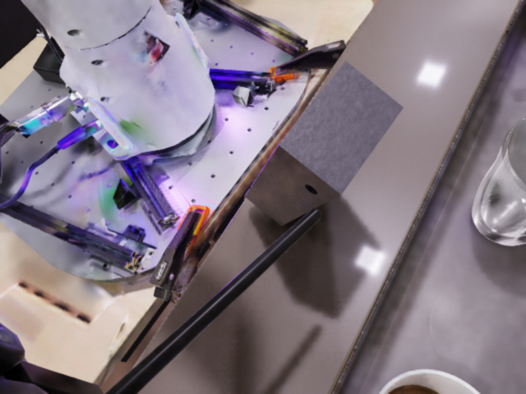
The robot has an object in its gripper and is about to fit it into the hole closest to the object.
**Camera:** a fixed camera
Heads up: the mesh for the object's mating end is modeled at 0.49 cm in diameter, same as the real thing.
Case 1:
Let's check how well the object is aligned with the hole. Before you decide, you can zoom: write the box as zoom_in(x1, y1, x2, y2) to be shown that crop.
zoom_in(250, 140, 380, 270)
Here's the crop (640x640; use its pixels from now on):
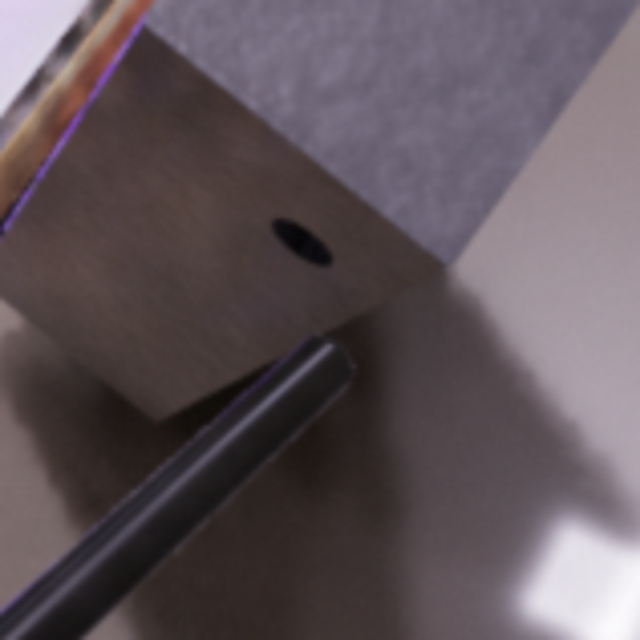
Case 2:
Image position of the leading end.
x=335, y=354
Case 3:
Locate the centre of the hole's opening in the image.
x=301, y=242
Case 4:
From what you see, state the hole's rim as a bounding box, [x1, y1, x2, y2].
[271, 218, 332, 266]
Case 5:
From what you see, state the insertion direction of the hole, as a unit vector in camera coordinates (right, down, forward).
[0.60, -0.76, 0.27]
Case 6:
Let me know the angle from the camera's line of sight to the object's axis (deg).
59.9°
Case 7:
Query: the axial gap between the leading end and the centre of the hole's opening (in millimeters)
8.1 mm
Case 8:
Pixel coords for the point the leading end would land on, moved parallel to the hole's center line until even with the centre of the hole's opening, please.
x=396, y=269
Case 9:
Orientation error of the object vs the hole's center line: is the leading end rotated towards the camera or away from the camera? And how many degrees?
away, 11.7°
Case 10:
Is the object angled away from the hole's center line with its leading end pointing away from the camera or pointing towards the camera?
away
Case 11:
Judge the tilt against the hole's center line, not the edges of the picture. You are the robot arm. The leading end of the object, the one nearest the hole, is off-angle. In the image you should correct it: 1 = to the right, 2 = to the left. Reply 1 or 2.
2
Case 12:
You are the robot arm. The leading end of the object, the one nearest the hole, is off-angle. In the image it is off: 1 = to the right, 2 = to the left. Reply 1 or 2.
1
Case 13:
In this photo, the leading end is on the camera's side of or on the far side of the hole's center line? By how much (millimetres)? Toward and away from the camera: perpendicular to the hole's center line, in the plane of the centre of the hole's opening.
camera's side, 6.9 mm
